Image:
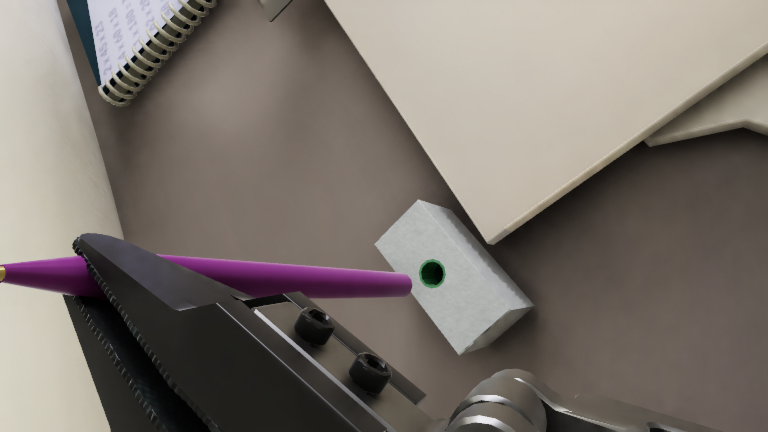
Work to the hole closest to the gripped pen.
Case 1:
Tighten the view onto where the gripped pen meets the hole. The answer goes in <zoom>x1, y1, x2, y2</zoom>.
<zoom>330, 220, 450, 340</zoom>
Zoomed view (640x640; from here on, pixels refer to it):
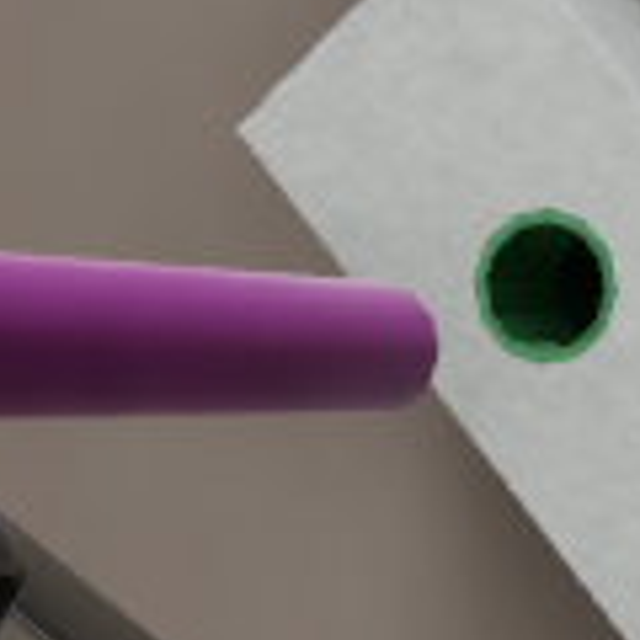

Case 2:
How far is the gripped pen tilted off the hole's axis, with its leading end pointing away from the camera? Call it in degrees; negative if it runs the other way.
0.5

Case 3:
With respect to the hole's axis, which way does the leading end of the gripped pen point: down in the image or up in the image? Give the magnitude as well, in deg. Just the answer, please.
down, 1.3°

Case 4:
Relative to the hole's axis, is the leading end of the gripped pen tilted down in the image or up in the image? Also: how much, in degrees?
down, 1.3°

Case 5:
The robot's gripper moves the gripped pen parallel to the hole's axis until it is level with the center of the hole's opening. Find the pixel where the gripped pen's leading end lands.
(566, 344)

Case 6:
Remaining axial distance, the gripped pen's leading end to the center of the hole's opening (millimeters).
30.4 mm

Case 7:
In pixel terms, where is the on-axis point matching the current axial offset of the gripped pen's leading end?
(356, 281)

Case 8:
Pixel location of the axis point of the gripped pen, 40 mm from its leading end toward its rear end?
(39, 337)

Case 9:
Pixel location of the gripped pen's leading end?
(380, 347)

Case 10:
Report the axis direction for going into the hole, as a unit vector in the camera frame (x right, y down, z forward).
[0.49, 0.11, 0.87]

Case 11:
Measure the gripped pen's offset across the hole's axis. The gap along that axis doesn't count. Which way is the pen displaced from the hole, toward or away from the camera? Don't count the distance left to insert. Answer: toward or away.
toward

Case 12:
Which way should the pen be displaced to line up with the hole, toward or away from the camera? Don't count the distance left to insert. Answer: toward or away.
away

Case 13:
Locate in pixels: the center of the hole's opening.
(544, 286)
